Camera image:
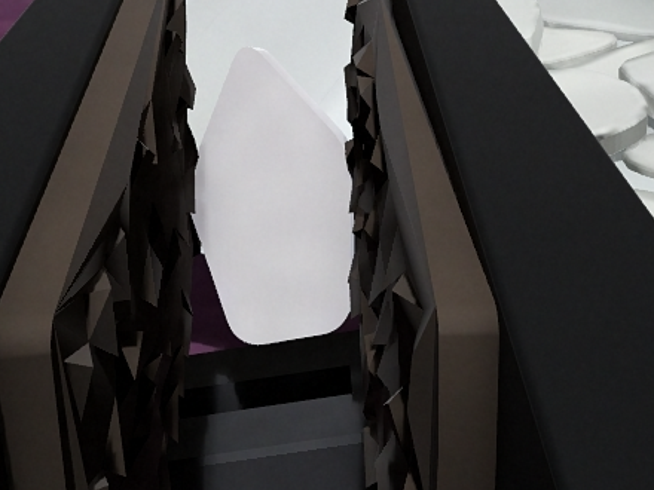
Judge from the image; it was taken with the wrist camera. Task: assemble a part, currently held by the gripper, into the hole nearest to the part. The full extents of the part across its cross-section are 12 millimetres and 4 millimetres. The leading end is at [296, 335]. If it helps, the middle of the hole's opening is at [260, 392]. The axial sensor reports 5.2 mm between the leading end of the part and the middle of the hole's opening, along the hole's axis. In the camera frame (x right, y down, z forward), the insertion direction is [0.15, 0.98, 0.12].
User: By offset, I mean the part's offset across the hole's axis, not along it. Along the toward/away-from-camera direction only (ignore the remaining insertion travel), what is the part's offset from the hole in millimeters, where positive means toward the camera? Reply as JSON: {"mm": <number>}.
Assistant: {"mm": 4}

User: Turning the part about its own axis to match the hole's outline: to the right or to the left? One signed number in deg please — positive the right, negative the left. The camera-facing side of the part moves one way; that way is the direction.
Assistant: 7.8

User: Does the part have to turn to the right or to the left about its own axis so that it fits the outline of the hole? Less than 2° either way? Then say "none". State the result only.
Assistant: Right

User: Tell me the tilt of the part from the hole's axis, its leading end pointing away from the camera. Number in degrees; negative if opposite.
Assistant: -6.5

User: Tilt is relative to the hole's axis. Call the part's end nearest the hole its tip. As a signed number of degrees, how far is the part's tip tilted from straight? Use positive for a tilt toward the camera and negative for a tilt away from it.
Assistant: +6.5°

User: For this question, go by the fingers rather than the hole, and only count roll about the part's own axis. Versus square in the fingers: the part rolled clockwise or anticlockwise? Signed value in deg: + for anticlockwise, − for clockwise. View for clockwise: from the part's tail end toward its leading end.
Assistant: -9.9

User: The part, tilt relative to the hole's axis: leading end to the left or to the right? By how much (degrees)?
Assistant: Left, 1.4°

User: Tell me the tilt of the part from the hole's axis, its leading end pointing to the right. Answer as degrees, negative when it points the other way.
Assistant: -1.4
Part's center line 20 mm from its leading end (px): [258, 64]
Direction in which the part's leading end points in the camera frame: [0.14, 0.99, 0.00]
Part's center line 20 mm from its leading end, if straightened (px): [252, 66]
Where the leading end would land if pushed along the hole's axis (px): [306, 402]
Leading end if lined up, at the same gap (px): [249, 327]
